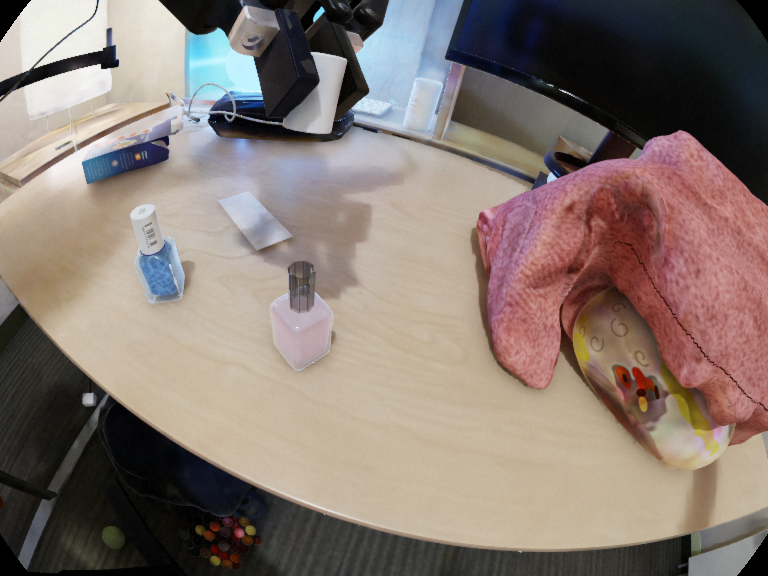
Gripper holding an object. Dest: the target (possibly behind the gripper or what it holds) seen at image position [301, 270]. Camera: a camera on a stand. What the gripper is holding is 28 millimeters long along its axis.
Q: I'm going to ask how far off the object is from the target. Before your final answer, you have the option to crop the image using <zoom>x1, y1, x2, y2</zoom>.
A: <zoom>140, 30, 470, 360</zoom>
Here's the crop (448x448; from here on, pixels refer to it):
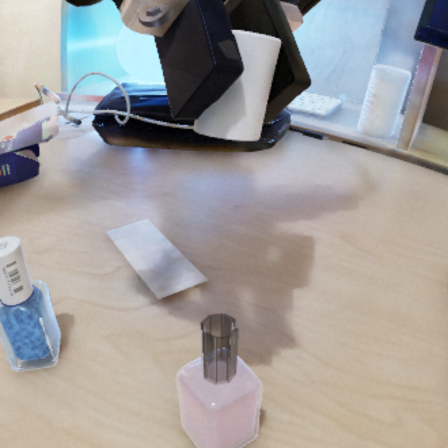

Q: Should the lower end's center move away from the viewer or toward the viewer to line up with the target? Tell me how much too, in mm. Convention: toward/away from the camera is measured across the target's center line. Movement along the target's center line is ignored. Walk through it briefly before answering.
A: Lower end at [226, 133], target at [219, 325]
Gap along the axis ≈ 65.1 mm
Pushed straight on, it lands at [216, 317]
Its miss has a component of 8.4 px away from the viewer
Scale that way ≈ 1.94 px/mm
Offset = 8.4 / 1.94 = 4.3 mm
So: toward, 4.3 mm

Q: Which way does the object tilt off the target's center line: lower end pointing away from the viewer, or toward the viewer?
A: toward

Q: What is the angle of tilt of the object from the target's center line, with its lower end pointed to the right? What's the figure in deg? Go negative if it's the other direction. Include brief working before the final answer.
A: Lower end at [226, 133]
20 mm back along its center line: [241, 61]
If it were straight, that would be at [234, 61]
The difference has a component of 7.3 px to the right
At about 3.99 px/mm, that's 7.3 / 3.99 = 1.8 mm
Its top leans asin(1.8 / 20) = 5° that way, so its lower end points to the left
So: -5

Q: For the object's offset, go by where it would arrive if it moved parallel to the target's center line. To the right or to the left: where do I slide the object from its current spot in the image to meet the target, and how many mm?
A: To the right, 0.9 mm

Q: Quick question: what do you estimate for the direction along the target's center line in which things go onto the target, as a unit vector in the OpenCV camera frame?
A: [-0.19, 0.70, 0.69]

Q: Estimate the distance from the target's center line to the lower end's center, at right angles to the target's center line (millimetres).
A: 4.4 mm
